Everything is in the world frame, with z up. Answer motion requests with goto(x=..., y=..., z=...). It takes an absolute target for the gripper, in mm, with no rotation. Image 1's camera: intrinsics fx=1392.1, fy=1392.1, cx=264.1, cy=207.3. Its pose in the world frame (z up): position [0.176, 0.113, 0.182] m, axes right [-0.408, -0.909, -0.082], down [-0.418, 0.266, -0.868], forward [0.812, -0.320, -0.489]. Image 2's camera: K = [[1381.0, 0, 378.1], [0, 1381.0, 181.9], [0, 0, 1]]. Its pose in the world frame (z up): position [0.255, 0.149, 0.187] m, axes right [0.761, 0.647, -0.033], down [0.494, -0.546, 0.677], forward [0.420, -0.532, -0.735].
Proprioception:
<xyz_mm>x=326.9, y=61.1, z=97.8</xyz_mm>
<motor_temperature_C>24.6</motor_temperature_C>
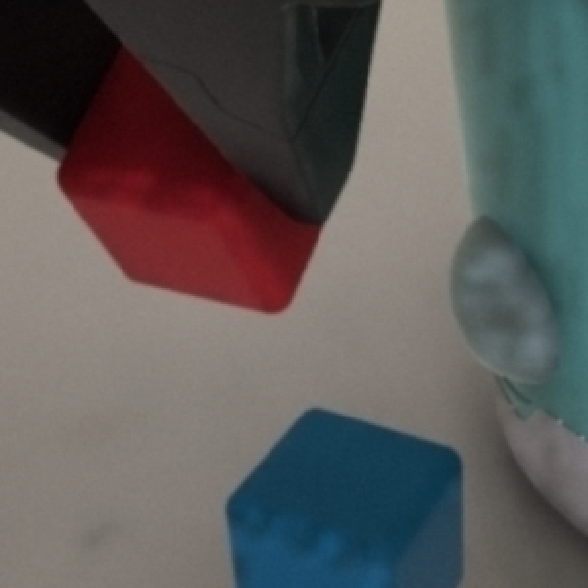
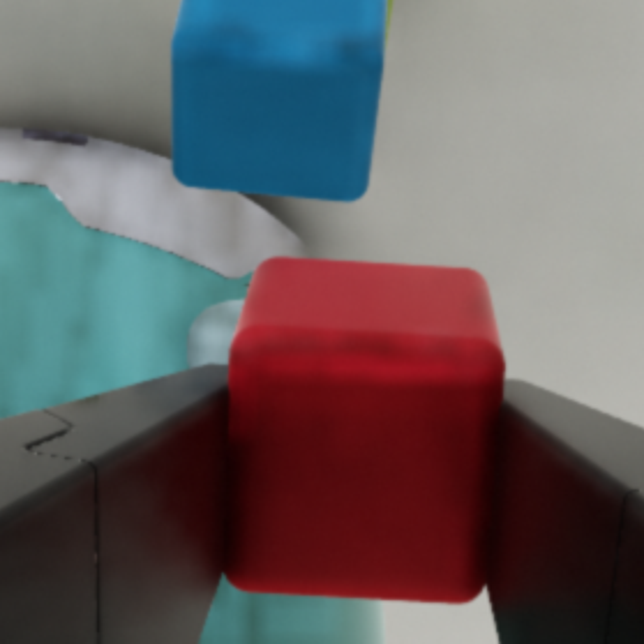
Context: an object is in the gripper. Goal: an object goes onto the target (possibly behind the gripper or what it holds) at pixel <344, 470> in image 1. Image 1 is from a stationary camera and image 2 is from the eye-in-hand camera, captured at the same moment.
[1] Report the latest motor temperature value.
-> 24.6 C
